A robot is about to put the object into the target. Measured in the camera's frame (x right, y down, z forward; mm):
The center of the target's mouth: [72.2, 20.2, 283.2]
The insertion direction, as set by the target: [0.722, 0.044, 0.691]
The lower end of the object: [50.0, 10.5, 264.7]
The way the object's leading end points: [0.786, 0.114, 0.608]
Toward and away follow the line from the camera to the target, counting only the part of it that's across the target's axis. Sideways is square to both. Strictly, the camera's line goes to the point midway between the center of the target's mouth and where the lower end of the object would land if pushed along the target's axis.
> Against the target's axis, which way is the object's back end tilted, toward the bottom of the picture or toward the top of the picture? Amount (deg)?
Up, 4°
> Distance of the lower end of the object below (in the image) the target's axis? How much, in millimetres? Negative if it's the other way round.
-8.5
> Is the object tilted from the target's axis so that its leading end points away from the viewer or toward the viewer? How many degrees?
Toward, 6°
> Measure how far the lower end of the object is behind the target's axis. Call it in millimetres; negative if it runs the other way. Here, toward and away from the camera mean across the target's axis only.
1.7
